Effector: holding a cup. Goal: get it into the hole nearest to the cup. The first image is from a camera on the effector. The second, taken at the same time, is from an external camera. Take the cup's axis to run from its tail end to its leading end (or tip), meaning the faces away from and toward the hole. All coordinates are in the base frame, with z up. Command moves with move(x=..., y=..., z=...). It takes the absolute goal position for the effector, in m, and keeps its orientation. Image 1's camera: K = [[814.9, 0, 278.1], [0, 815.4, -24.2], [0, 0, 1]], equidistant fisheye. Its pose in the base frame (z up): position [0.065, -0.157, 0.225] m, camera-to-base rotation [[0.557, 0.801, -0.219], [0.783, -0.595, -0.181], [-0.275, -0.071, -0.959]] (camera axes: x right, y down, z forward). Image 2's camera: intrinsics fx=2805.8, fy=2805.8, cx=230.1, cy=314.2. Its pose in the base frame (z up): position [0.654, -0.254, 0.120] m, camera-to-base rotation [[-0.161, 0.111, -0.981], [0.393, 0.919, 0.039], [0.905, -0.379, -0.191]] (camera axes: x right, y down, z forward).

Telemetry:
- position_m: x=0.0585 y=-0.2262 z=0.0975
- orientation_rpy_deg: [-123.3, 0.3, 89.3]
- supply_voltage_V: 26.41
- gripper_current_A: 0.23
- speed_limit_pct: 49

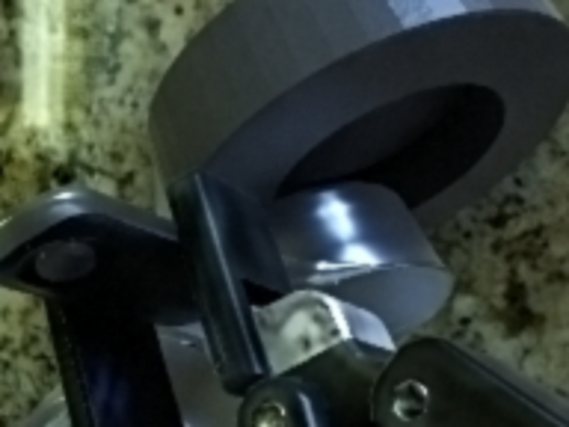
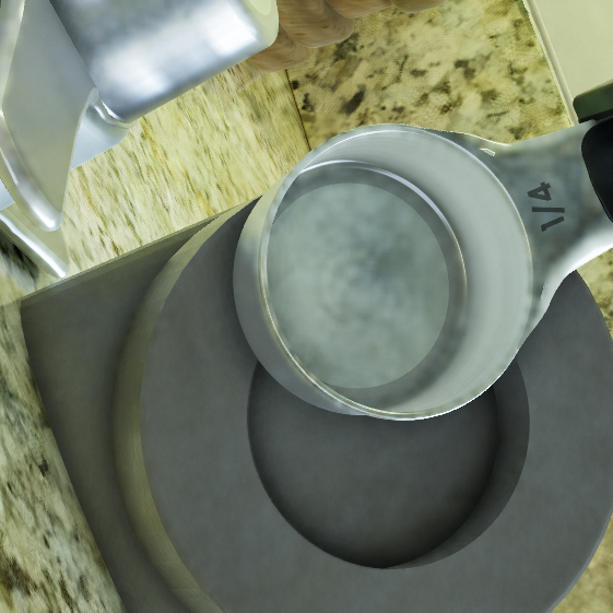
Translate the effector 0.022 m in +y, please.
move(x=0.0585, y=-0.2042, z=0.0975)
